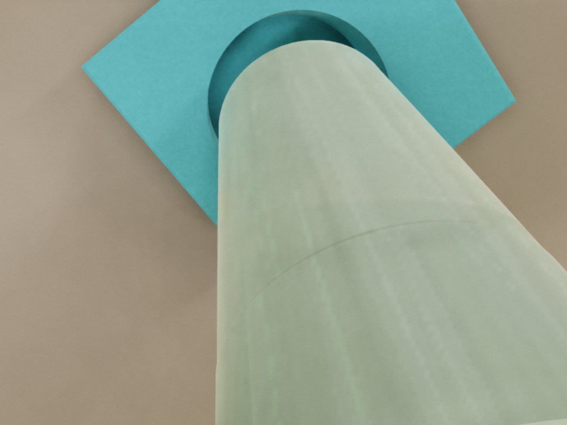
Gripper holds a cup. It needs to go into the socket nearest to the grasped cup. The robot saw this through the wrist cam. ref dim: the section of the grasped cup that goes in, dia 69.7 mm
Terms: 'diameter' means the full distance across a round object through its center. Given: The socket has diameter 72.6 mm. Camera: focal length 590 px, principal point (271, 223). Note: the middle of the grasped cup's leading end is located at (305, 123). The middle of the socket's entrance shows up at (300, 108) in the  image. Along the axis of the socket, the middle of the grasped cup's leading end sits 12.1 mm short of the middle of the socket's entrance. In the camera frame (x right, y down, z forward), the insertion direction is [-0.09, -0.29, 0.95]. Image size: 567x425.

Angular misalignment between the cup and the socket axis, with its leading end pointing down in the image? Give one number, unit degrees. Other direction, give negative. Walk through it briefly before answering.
Leading end at (305, 123)
50 mm back along its center line: (335, 202)
If it were straight, that would be at (331, 144)
The difference has a component of 60.4 px down in the image
At about 3.29 px/mm, that's 60.4 / 3.29 = 18.4 mm
Its rear end leans asin(18.4 / 50) = 22° that way, so its leading end points up in the image
So: -22

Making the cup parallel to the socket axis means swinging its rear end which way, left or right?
left

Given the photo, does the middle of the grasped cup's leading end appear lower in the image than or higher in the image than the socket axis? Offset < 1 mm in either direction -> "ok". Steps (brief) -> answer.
Leading end at (305, 123), socket at (300, 108)
Gap along the axis ≈ 12.1 mm
Pushed straight in, it lands at (301, 119)
Its miss has a component of 10.5 px down in the image
Scale that way ≈ 2.59 px/mm
Offset = 10.5 / 2.59 = 4.1 mm
So: lower
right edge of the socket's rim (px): (391, 107)
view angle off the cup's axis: 31°
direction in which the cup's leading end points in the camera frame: [-0.14, -0.62, 0.77]
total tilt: 22°
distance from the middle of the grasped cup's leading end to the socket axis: 4.1 mm
